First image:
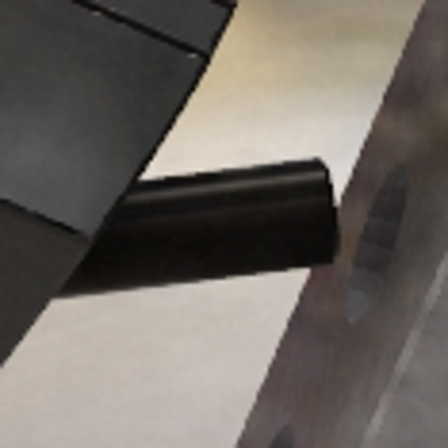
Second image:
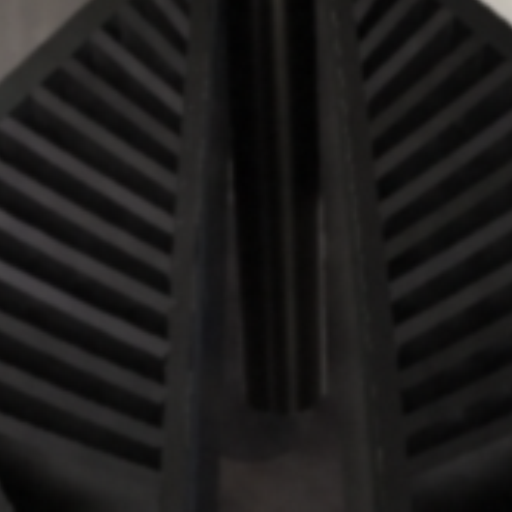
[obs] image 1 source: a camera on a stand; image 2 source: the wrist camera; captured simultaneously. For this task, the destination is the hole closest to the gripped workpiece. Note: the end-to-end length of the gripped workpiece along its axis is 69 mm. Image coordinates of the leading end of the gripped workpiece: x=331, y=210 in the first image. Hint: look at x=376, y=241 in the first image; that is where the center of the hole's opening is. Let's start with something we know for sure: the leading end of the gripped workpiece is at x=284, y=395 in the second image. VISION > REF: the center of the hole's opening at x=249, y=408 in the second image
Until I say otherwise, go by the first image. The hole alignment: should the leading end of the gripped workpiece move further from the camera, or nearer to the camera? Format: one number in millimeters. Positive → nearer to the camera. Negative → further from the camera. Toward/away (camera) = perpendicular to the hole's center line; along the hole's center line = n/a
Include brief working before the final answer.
The first image: leading end at x=331, y=210, hole at x=376, y=241
The second image: leading end at x=284, y=395, hole at x=249, y=408
Let g be the gap along the axis, d the offset away from the first image's camera, and s the offset downward in the first image
s ≈ -1.2 mm
In the first image it looks 4.1 mm out along the axis: 0.98 g + 0.21 d = 4.1
In the second image it looks 3.3 mm across the axis (right is positive): 0.95 d - 0.32 s = 3.3
Solving: g = 3.5 mm, d = 3.1 mm
Answer: +3.1
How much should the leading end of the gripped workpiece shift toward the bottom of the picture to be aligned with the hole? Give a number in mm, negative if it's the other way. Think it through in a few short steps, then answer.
Leading end at x=331, y=210, hole at x=376, y=241
Gap along the axis ≈ 3.5 mm
Pushed straight in, it lands at x=373, y=224
Its miss has a component of 16.0 px toward the top of the picture
Scale that way ≈ 12.85 px/mm
Offset = 16.0 / 12.85 = 1.2 mm
Answer: +1.2
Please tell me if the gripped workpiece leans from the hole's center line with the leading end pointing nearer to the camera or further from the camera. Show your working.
If it were straight, the gripped workpiece would be seen about 79° from end-on
It's seen about 83° from end-on
Its back end leans 83 - 79 = 4° further from the camera, so its leading end points nearer to the camera
Answer: nearer
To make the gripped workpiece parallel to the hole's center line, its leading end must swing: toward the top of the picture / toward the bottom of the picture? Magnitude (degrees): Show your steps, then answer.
Leading end at x=331, y=210
10 mm back along its center line: x=205, y=226
If it were straight, that would be at x=211, y=171
The difference has a component of 54.5 px toward the bottom of the picture
At about 12.82 px/mm, that's 54.5 / 12.82 = 4.3 mm
Its back end leans asin(4.3 / 10) = 25° that way, so its leading end points toward the top of the picture
Answer: 25° down
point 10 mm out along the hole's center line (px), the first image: x=255, y=202
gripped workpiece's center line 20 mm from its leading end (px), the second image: x=278, y=226
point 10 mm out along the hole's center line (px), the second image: x=252, y=360
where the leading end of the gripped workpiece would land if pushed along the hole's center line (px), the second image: x=282, y=411
